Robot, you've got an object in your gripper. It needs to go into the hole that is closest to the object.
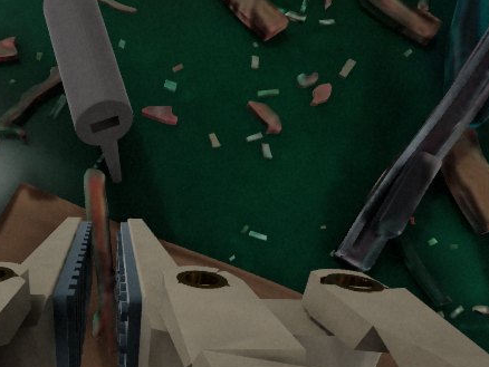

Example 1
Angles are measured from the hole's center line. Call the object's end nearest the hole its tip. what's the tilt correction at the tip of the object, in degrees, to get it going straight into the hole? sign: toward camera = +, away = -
-9.8°

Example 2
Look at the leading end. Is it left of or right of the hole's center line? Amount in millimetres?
Left, 7.2 mm

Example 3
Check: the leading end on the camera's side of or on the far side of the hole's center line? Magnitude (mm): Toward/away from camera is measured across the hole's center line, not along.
Far side, 6.8 mm

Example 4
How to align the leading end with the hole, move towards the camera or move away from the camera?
Towards

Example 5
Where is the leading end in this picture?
[92, 168]

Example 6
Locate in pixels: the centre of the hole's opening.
[104, 124]

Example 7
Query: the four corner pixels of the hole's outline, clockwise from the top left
[89, 124], [118, 115], [119, 124], [91, 133]

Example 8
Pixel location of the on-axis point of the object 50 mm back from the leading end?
[109, 328]

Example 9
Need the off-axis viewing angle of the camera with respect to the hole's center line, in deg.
49.9°

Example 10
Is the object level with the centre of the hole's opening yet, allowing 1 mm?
No

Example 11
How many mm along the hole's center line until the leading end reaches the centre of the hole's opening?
8.3 mm

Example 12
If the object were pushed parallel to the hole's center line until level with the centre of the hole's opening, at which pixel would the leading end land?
[86, 146]

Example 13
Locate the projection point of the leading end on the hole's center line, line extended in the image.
[111, 148]

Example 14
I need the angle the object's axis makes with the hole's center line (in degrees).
13.5°
